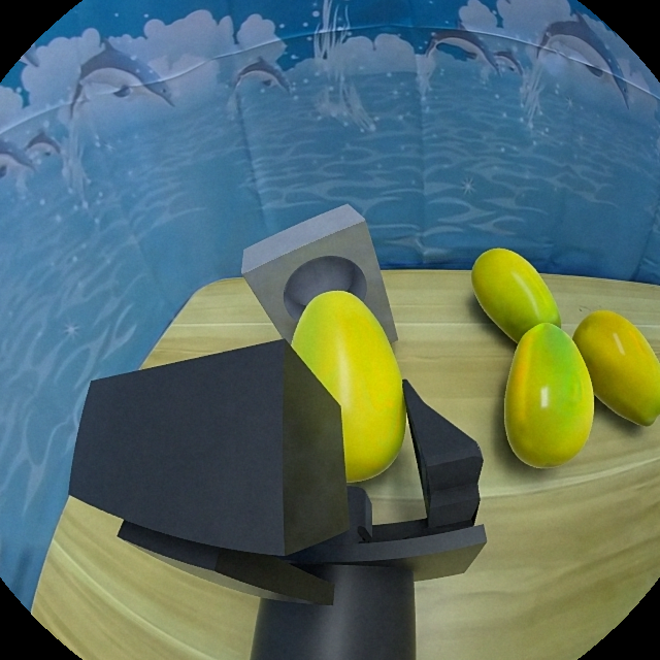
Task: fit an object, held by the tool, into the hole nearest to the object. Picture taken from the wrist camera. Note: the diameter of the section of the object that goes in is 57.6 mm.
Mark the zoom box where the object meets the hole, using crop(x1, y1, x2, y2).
crop(170, 180, 480, 490)
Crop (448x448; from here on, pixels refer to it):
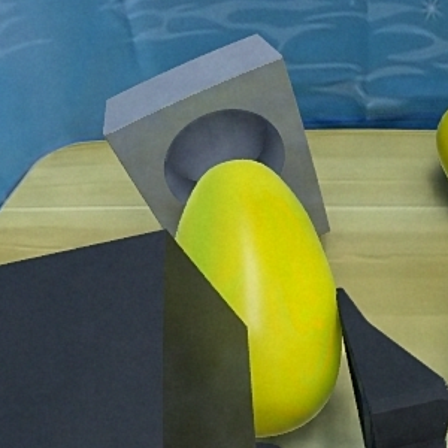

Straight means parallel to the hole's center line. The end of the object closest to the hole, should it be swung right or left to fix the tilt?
It should be swung left.

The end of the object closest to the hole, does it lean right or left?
It leans right.

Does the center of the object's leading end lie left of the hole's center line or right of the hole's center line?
right

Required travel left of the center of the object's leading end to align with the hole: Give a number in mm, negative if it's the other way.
3

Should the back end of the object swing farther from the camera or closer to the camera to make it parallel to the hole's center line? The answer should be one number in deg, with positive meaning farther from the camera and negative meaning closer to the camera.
-20

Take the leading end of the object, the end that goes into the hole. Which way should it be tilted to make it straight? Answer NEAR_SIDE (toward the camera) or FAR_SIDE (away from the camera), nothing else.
FAR_SIDE
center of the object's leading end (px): (236,175)
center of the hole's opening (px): (225,165)
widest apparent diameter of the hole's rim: 124 px
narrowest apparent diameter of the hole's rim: 101 px
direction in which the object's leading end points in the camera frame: [-0.10, -0.88, 0.46]
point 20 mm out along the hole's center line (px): (235,189)
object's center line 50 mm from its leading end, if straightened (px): (267,249)
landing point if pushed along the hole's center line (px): (231,163)
